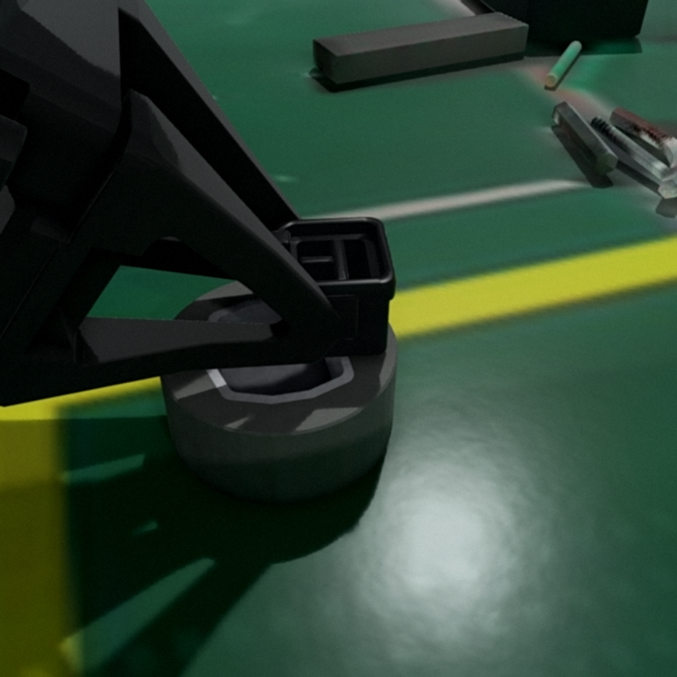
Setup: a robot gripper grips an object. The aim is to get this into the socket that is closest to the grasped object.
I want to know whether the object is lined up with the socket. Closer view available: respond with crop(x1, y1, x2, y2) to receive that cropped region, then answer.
crop(130, 150, 540, 560)
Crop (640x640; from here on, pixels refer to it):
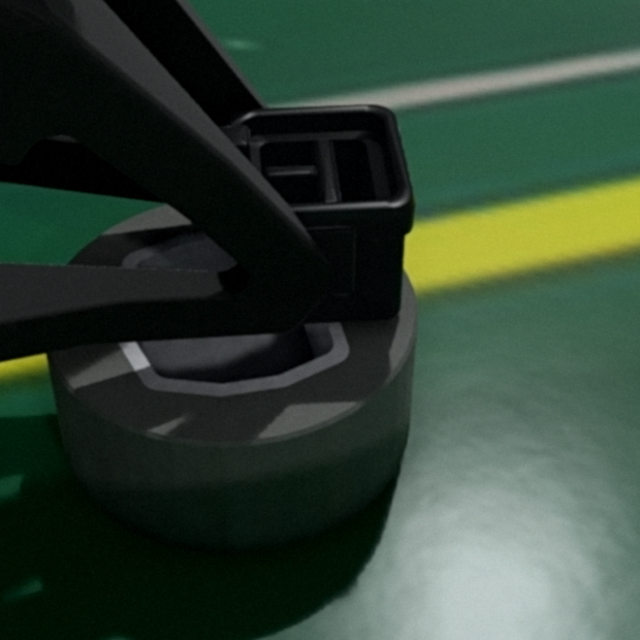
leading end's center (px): [316, 271]
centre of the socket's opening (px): [231, 304]
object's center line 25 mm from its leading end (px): [316, 148]
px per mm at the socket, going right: 6.1
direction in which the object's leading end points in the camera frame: [-0.01, 0.76, 0.65]
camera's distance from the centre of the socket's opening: 20.8 cm

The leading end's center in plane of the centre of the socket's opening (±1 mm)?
yes
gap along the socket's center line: 0.0004 m
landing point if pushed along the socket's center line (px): [316, 273]

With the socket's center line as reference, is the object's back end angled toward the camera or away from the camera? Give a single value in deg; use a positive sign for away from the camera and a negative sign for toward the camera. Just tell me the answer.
1

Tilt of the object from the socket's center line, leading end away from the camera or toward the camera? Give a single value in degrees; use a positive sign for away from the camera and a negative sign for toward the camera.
-1

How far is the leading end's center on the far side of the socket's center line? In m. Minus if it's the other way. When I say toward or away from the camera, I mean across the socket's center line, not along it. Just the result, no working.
0.0074

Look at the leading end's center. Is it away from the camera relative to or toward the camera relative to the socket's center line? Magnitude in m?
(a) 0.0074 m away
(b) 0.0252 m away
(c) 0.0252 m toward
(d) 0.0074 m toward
a

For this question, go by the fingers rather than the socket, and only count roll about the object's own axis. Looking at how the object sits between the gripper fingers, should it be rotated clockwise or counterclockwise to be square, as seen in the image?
Counterclockwise

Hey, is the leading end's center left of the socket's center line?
no

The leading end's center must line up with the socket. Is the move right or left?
left
